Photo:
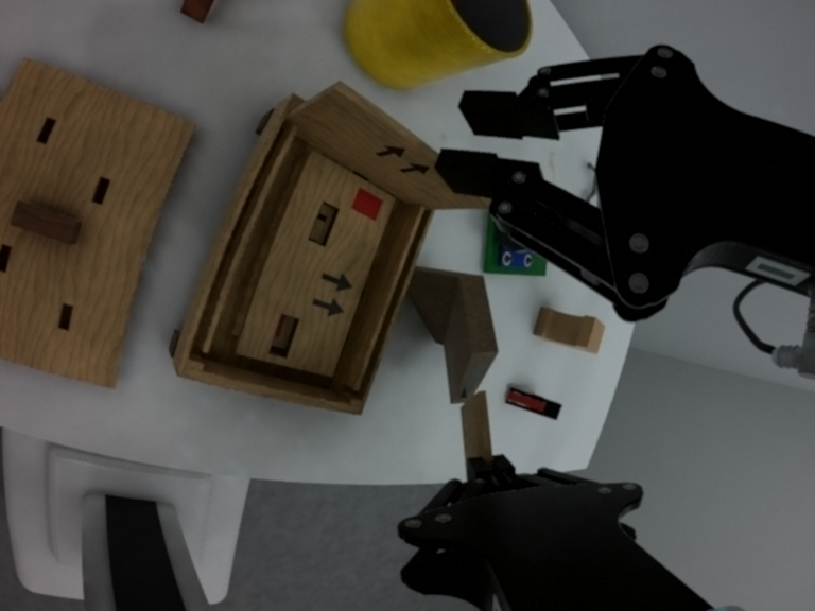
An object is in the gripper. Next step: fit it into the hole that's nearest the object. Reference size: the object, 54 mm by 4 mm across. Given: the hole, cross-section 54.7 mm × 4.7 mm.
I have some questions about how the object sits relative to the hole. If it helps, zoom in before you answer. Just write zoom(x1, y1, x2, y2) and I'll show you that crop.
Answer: zoom(400, 340, 550, 490)
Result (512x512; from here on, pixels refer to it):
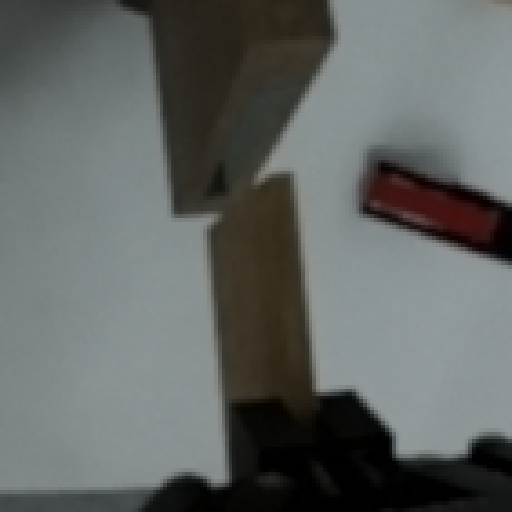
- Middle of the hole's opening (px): (239, 151)
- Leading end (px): (244, 202)
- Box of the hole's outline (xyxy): [202, 91, 284, 199]
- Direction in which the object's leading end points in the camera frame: [-0.06, -0.92, 0.39]
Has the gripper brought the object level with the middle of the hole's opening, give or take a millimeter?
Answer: No
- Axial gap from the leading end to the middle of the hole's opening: 8.9 mm
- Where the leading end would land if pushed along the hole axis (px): (237, 151)
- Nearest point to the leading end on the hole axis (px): (246, 202)
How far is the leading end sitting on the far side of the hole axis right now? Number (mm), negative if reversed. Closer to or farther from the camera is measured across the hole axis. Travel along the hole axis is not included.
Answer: -0.3
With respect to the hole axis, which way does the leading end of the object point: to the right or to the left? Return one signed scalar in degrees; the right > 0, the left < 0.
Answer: +2
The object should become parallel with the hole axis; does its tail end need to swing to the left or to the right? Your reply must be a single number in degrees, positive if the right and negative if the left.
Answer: +2
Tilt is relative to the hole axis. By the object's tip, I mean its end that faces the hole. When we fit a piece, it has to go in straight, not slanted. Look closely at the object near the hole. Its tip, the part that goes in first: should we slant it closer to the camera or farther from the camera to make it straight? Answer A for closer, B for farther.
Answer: B
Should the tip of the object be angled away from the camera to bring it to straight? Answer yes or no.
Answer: yes
